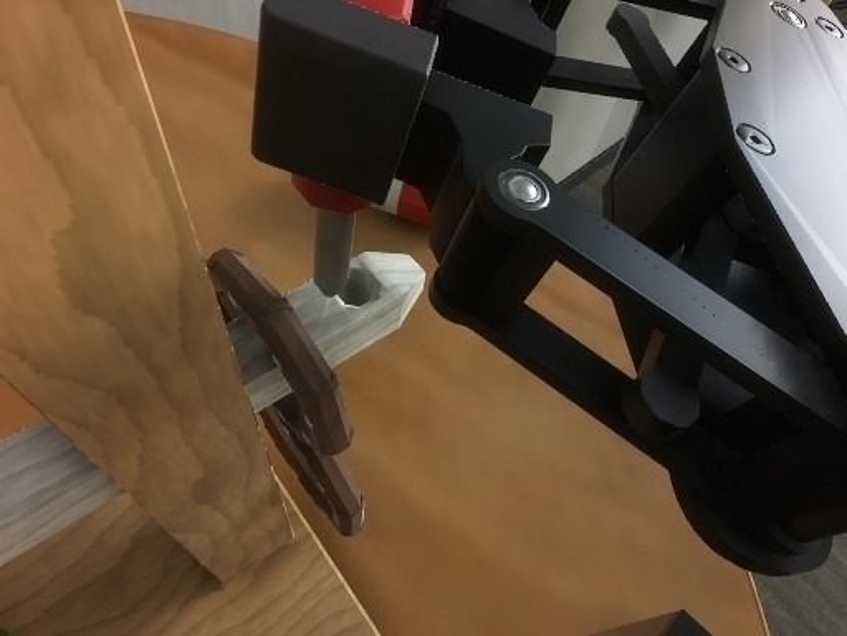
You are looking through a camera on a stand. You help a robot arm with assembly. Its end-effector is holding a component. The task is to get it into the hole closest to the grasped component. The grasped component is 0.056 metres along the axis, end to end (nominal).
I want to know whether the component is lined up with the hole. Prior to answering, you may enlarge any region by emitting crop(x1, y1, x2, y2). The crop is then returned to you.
crop(190, 130, 430, 370)
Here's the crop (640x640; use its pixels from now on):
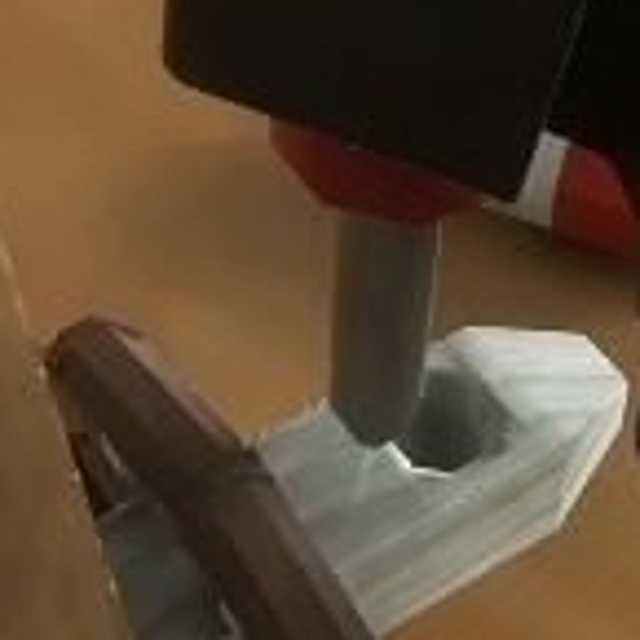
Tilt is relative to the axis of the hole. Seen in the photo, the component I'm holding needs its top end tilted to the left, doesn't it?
Yes
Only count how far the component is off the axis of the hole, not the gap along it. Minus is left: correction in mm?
5 mm
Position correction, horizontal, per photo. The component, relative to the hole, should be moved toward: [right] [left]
Right
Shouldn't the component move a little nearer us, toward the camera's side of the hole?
No
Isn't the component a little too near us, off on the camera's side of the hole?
Yes
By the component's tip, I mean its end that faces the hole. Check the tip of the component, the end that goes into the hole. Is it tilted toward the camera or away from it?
Toward the camera
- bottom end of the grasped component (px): [372, 435]
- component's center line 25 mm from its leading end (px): [394, 171]
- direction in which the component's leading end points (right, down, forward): [-0.18, 0.58, 0.80]
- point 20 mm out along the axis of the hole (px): [443, 236]
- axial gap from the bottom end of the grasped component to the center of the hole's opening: 3 mm
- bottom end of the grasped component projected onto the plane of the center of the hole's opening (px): [373, 459]
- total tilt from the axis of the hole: 5 degrees
